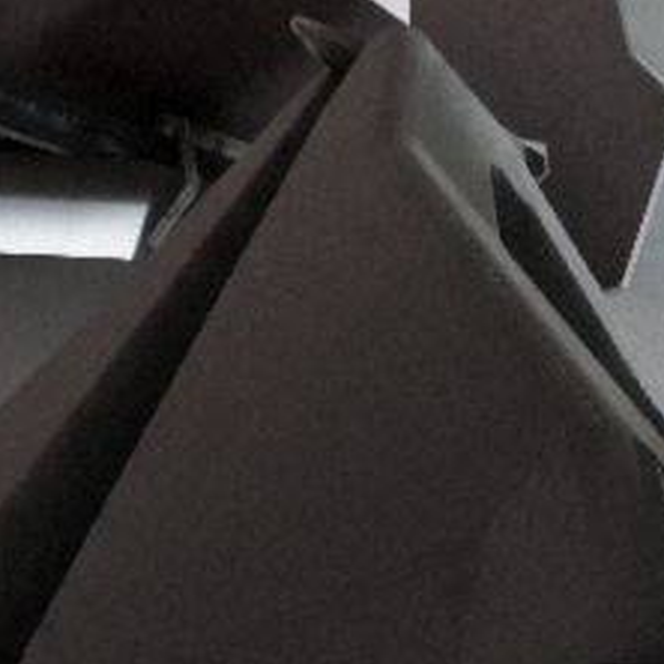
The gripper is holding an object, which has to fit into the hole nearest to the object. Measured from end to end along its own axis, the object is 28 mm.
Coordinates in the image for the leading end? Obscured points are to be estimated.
[505, 159]
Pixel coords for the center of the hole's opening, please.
[523, 166]
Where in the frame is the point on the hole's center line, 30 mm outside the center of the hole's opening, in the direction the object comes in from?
[306, 36]
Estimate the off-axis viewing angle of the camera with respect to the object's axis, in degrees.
40
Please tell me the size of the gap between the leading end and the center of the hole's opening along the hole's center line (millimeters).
5.7
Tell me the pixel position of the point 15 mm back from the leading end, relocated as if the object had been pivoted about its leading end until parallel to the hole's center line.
[399, 96]
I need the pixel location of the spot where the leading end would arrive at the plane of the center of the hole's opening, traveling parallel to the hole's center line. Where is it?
[540, 179]
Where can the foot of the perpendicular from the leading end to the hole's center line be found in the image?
[487, 145]
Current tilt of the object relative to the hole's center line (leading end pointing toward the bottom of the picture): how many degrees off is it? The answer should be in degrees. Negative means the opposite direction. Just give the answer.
2
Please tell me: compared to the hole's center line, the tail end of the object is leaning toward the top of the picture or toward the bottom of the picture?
Up
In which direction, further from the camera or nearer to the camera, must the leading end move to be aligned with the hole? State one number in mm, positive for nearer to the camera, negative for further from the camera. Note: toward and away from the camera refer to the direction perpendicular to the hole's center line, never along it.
-2.5
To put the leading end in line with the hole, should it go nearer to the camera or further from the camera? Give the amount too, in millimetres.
2.5 mm further
